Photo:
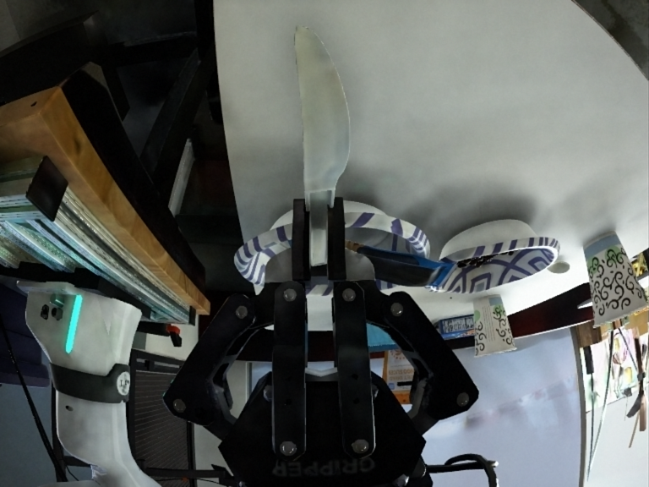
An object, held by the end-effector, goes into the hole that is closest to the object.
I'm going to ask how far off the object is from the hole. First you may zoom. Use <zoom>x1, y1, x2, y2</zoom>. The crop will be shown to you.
<zoom>270, 200, 370, 300</zoom>
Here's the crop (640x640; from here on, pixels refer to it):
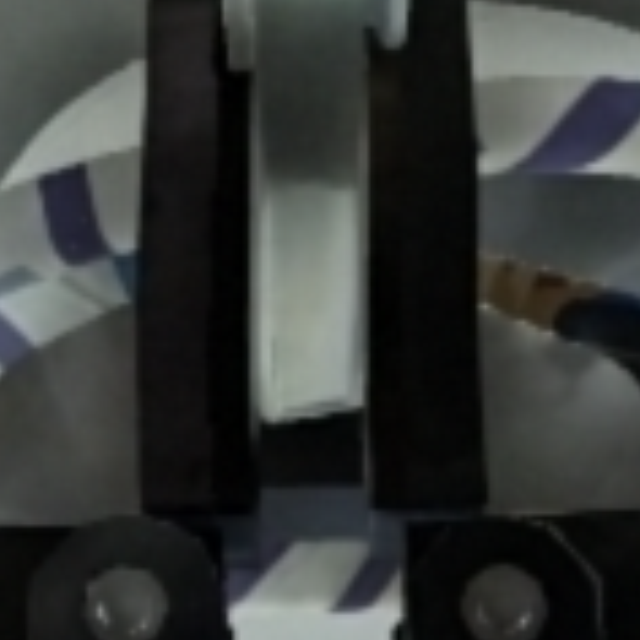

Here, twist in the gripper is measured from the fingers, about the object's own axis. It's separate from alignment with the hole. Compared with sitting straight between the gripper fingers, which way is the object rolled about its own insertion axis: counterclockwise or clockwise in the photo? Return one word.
counterclockwise

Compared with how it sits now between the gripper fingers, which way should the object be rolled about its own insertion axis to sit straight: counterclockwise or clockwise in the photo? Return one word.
clockwise

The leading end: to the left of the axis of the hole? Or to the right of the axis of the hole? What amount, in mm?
0.1 mm right

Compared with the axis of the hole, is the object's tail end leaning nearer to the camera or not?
No

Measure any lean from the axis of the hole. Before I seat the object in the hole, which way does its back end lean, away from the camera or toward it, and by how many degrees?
Away from the camera, by 2.0 degrees.

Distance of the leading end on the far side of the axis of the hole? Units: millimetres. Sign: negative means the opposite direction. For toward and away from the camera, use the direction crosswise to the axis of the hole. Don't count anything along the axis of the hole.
-1.6

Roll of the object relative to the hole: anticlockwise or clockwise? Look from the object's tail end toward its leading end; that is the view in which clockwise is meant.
Anticlockwise

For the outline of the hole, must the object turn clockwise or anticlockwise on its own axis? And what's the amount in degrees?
9.5 deg clockwise
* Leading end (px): (313, 406)
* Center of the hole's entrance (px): (312, 413)
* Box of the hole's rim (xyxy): [255, 397, 370, 429]
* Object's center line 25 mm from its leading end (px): (312, 288)
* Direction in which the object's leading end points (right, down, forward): [-0.01, 0.46, 0.89]
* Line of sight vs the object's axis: 23.7 deg
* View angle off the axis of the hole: 21.5 deg
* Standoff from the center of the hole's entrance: 5.9 mm
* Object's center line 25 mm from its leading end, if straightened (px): (310, 297)
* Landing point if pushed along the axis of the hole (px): (314, 427)
